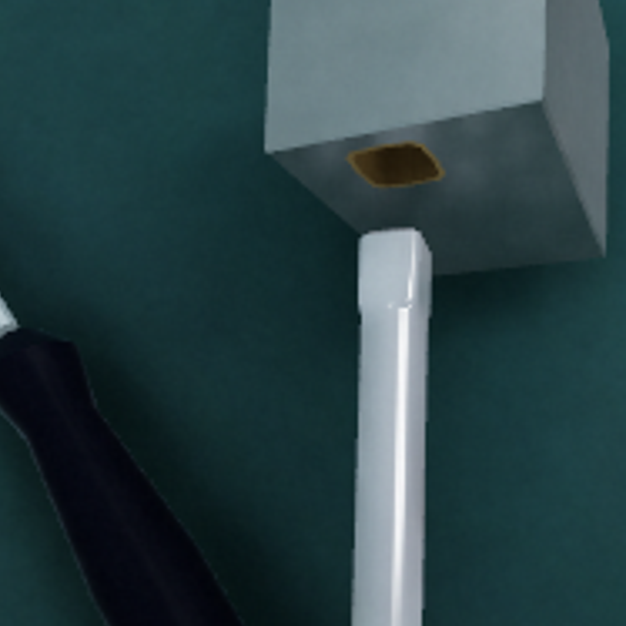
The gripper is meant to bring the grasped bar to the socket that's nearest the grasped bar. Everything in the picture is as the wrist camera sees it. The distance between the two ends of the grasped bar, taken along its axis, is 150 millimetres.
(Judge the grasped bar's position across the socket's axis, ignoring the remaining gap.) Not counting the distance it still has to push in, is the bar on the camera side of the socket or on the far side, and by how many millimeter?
On the far side, 8.2 mm.
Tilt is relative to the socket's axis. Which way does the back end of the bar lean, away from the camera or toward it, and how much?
Toward the camera, 4 degrees.
